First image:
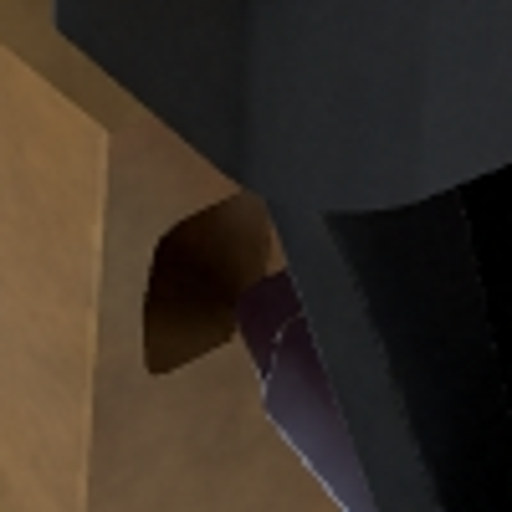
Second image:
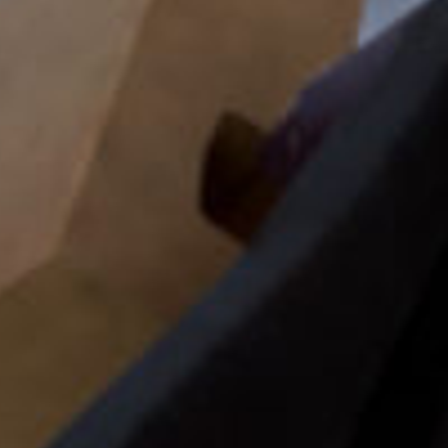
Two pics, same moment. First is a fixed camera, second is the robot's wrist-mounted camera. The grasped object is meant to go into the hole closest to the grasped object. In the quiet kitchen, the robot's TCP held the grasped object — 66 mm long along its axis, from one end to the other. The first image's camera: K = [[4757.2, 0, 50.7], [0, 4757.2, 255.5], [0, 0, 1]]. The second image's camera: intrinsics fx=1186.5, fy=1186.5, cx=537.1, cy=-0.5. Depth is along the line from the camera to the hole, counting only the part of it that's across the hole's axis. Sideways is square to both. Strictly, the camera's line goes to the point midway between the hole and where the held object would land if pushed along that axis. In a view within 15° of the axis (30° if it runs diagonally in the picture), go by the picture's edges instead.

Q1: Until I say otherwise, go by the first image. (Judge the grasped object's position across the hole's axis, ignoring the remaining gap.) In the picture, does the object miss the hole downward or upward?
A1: It misses upward in the picture.
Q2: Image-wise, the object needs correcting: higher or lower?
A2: Lower
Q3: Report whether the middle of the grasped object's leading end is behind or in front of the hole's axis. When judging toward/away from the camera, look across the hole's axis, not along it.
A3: In front
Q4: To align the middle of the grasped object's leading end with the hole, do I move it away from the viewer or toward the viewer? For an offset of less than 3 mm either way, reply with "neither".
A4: neither
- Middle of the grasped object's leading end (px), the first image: [268, 296]
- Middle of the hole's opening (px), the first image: [207, 281]
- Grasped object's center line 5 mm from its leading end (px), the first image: [314, 352]
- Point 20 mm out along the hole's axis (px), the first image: [419, 459]
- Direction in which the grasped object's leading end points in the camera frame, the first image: [-0.54, -0.67, 0.51]
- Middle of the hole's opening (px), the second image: [251, 183]
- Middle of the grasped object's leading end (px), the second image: [278, 169]
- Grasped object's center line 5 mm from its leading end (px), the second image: [323, 139]
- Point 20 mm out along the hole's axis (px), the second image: [415, 75]
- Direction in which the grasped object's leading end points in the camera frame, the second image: [-0.80, 0.54, 0.25]
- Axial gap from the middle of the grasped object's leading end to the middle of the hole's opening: 5 mm
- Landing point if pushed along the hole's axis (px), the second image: [241, 194]
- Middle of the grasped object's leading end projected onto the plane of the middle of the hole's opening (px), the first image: [218, 255]
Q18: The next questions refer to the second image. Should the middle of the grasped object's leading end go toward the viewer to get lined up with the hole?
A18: No
